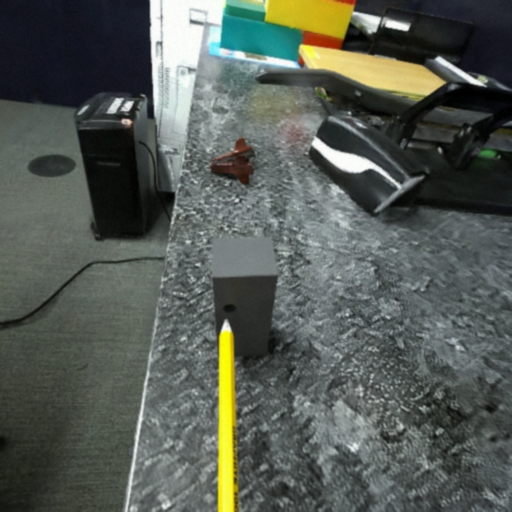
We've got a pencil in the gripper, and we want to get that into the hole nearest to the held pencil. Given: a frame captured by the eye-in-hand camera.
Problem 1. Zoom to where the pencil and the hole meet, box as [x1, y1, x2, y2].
[170, 280, 270, 380]
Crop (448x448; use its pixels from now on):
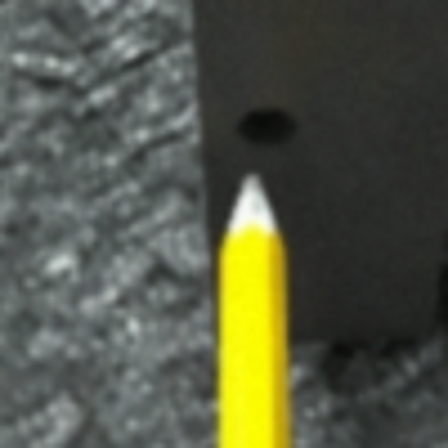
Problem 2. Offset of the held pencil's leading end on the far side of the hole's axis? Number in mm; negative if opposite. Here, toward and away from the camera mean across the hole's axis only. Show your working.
Leading end at x=252, y=177, hole at x=267, y=127
Gap along the axis ≈ 4.8 mm
Pushed straight in, it lands at x=251, y=147
Its miss has a component of 18.9 px further from the camera
Scale that way ≈ 4.48 px/mm
Offset = 18.9 / 4.48 = 4.2 mm
Answer: 4.2
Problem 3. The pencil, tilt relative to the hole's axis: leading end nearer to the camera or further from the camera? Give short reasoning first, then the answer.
If it were straight, the pencil would be seen about 56° from end-on
It's seen about 51° from end-on
Its rear end leans 56 - 51 = 5° nearer to the camera, so its leading end points further from the camera
Answer: Further
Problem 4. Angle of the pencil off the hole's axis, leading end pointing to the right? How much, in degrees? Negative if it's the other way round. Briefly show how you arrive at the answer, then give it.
Leading end at x=252, y=177
30 mm back along its center line: x=254, y=384
If it were straight, that would be at x=257, y=397
The difference has a component of 2.1 px to the left
At about 8.74 px/mm, that's 2.1 / 8.74 = 0.2 mm
Its rear end leans asin(0.2 / 30) = 0° that way
Answer: 0
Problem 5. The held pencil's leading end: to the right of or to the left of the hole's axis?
Left
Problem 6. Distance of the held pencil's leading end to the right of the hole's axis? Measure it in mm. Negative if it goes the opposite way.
-2.2
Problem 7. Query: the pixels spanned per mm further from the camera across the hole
4.5
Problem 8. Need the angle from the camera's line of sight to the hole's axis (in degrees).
54°
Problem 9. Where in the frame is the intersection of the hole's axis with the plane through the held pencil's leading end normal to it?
x=268, y=158
